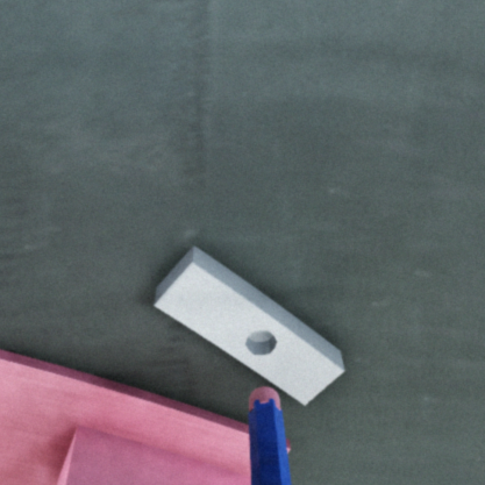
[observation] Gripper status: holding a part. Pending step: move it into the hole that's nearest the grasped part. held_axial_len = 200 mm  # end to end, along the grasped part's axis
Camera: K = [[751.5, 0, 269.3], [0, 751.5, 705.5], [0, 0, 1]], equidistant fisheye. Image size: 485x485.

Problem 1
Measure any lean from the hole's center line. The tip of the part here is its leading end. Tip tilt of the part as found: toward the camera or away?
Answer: As found, the tip is tilted 10° away from the camera.
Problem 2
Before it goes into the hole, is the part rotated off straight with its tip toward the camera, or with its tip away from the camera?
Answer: It's rotated with its tip away from the camera.
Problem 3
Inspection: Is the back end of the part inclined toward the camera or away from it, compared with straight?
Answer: The back end is inclined 10° toward the camera.
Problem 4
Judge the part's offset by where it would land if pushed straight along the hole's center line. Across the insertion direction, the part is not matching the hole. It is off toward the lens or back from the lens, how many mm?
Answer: Back from the lens, 3 mm.
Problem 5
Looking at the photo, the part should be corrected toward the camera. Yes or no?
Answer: Yes
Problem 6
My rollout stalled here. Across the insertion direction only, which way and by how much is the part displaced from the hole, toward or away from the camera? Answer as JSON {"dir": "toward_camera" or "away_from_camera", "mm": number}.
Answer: {"dir": "away_from_camera", "mm": 3}
